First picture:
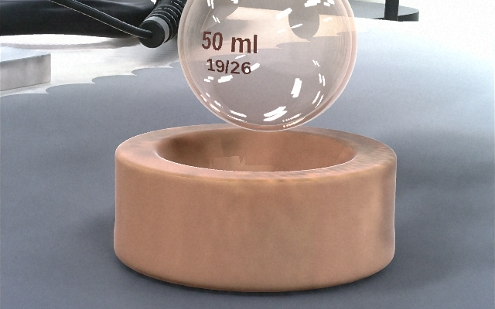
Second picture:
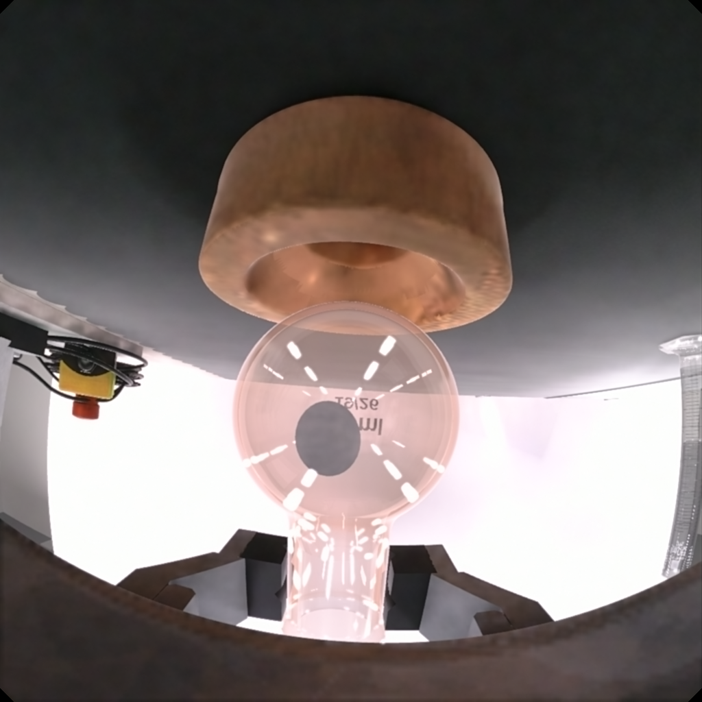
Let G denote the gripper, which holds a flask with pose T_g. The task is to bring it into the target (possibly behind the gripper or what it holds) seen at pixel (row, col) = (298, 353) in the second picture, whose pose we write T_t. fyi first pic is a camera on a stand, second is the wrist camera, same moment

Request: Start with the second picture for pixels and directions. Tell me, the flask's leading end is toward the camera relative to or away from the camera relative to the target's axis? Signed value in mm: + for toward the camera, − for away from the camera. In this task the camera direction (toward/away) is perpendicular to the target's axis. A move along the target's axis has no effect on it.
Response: +6
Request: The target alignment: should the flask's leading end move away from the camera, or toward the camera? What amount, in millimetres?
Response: 6 mm away
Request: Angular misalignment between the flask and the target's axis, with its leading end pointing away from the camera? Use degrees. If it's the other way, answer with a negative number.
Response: -2
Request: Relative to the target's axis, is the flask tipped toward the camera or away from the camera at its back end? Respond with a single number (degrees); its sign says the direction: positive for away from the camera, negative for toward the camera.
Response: +2
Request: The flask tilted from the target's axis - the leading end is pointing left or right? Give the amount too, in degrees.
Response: 0°
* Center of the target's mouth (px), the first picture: (255, 148)
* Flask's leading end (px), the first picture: (266, 129)
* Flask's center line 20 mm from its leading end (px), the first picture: (267, 60)
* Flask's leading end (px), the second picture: (351, 306)
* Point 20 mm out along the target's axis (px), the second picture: (348, 375)
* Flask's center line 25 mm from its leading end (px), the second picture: (345, 414)
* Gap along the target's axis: 4 mm
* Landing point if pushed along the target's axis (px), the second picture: (353, 289)
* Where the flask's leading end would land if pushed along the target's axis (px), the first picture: (266, 144)
